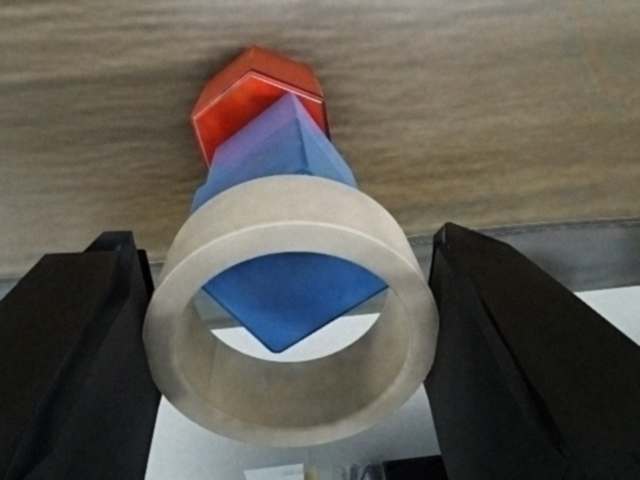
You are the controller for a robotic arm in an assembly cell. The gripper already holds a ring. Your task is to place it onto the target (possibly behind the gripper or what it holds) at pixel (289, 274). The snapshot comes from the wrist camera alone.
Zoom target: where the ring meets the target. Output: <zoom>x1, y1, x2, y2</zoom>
<zoom>100, 60, 490, 450</zoom>
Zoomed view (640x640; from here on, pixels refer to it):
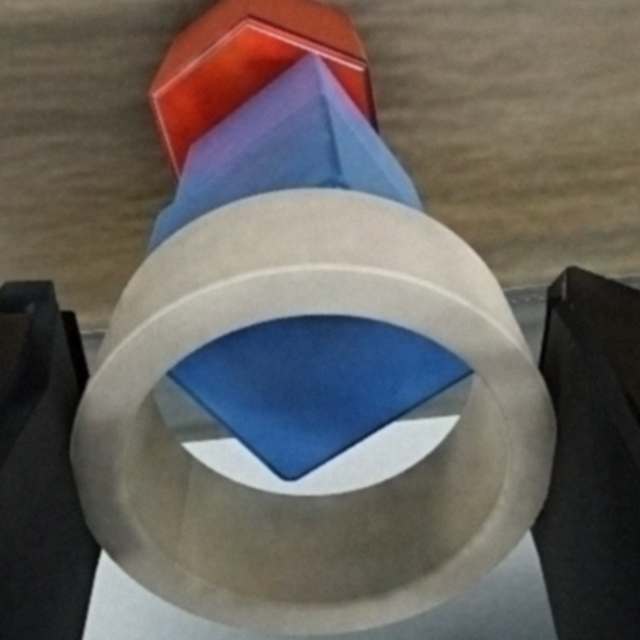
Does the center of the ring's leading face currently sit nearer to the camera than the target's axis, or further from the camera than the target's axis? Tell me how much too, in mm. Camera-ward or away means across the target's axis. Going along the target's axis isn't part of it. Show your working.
Leading end at [315, 374], target at [310, 351]
Gap along the axis ≈ 7.4 mm
Pushed straight on, it lands at [312, 334]
Its miss has a component of 16.8 px nearer to the camera
Scale that way ≈ 7.61 px/mm
Offset = 16.8 / 7.61 = 2.2 mm
Answer: Nearer, 2.2 mm
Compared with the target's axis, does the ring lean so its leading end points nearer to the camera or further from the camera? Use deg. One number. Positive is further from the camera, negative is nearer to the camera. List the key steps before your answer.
Leading end at [315, 374]
10 mm back along its center line: [318, 439]
If it were straight, that would be at [320, 439]
The difference has a component of 0.1 px nearer to the camera
At about 8.59 px/mm, that's 0.1 / 8.59 = 0.0 mm
Its rear end leans asin(0.0 / 10) = 0° that way
Answer: 0
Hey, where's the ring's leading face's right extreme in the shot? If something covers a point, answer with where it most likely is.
[514, 360]
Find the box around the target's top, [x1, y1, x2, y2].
[113, 172, 492, 492]
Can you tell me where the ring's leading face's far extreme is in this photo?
[325, 519]
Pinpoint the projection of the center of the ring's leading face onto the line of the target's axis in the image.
[313, 392]
